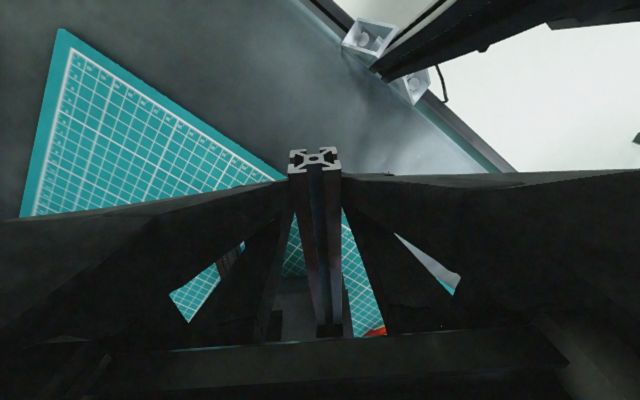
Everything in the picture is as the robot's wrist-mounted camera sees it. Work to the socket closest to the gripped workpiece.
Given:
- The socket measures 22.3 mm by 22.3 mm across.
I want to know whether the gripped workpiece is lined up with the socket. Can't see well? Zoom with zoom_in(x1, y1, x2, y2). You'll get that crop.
zoom_in(260, 240, 380, 360)
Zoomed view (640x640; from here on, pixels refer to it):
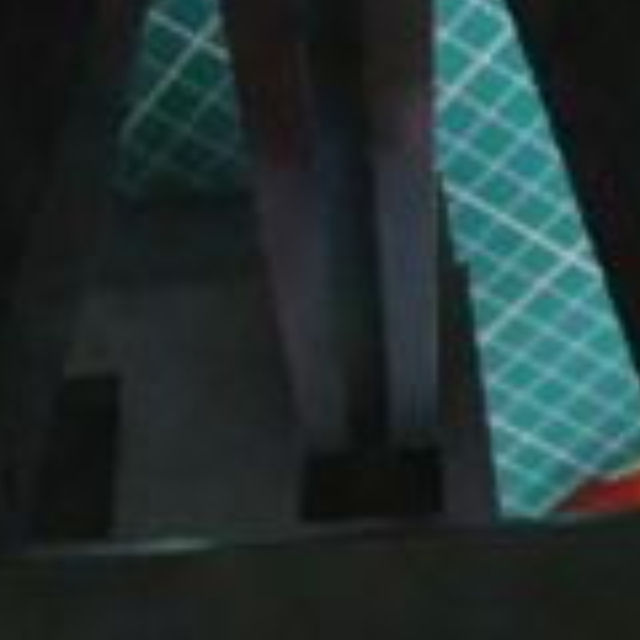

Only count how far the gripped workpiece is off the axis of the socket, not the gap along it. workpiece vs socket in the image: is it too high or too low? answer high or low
high

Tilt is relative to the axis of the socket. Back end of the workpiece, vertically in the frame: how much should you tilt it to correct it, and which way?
10°, down

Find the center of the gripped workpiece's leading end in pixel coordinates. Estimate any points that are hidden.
(365, 380)

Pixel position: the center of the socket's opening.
(366, 433)

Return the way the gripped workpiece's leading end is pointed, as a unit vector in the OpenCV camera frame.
[0.07, 0.78, 0.62]

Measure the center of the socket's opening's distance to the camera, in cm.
19.5 cm

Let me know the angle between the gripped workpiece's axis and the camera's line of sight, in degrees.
23°

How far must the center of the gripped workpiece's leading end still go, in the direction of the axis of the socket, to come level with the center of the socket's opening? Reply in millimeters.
Hard to tell from nearly end-on: probably 0 to 19 mm. A look from the side would settle it.

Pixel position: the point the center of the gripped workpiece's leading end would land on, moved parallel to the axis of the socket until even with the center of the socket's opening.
(366, 387)

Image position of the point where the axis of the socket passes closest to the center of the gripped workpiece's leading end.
(365, 427)

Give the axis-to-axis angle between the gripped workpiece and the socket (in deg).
10°
